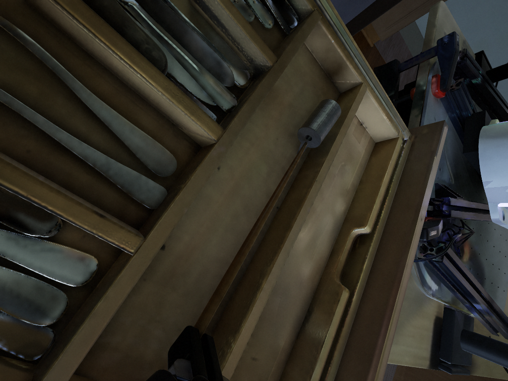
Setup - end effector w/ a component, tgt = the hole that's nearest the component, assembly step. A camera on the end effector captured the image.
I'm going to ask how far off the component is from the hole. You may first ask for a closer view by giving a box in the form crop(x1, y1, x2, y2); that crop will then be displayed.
crop(250, 110, 350, 210)
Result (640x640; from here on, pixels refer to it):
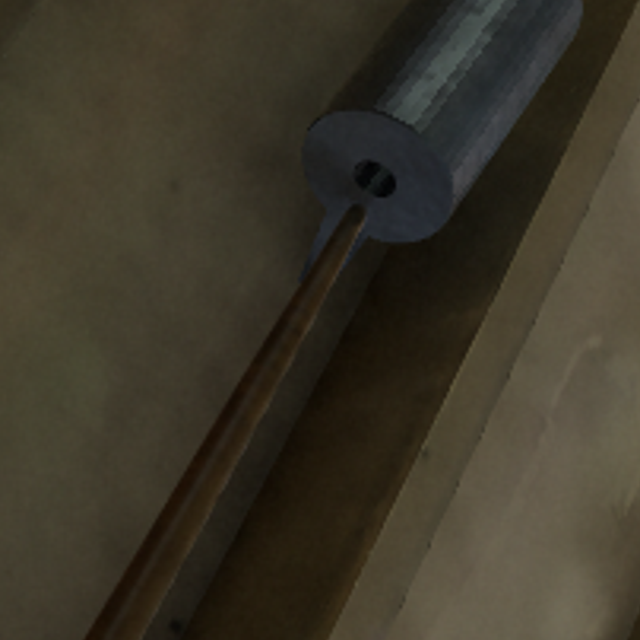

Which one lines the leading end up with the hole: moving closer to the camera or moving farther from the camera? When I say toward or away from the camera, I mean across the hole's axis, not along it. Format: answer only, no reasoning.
Closer

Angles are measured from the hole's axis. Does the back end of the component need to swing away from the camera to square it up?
Yes

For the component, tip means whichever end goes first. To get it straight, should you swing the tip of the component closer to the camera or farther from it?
closer

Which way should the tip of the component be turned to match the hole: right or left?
Right
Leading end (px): [359, 208]
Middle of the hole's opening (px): [374, 179]
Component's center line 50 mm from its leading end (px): [223, 448]
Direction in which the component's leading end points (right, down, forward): [0.48, -0.77, 0.42]
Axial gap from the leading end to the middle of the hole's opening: 3.3 mm
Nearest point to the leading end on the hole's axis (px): [364, 192]
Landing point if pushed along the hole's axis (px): [369, 195]
